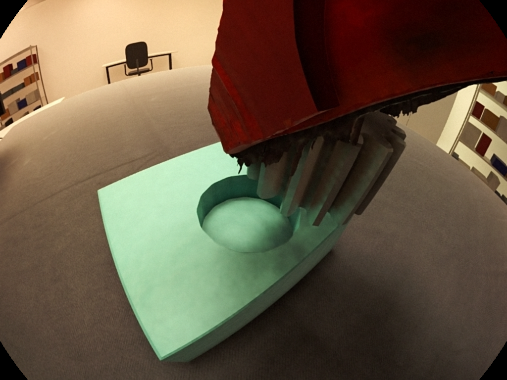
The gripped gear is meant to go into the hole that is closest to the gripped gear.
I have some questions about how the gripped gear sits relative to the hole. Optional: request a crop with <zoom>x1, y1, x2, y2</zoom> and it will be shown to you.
<zoom>120, 70, 410, 360</zoom>
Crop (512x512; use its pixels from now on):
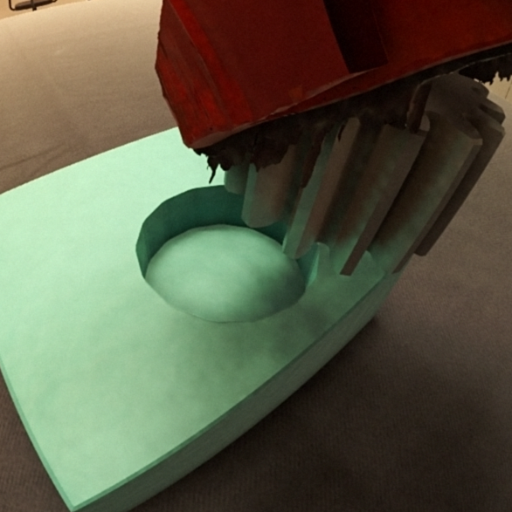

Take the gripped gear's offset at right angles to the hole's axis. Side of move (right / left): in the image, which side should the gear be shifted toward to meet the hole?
Left

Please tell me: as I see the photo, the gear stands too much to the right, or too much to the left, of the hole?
Too much to the right

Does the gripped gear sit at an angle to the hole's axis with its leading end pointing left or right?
left

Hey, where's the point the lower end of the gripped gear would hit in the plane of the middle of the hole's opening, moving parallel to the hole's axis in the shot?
(310, 262)

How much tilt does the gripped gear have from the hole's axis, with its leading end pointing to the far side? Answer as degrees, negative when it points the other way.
4

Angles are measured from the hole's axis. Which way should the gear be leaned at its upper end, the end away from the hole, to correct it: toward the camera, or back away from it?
Back away from it

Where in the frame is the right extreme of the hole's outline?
(319, 260)

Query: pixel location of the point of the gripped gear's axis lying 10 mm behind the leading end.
(352, 139)

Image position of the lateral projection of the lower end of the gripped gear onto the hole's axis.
(235, 159)

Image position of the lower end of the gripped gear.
(336, 182)

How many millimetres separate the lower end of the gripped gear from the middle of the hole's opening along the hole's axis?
22.8 mm

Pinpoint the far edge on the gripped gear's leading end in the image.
(337, 126)

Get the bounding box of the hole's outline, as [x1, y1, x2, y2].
[135, 185, 318, 321]

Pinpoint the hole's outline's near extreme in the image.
(202, 319)

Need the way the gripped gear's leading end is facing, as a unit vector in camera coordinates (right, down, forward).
[-0.10, 0.69, 0.72]

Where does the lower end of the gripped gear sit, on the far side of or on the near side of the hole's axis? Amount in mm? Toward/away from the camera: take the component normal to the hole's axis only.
near side, 0.9 mm

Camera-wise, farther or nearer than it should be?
Nearer
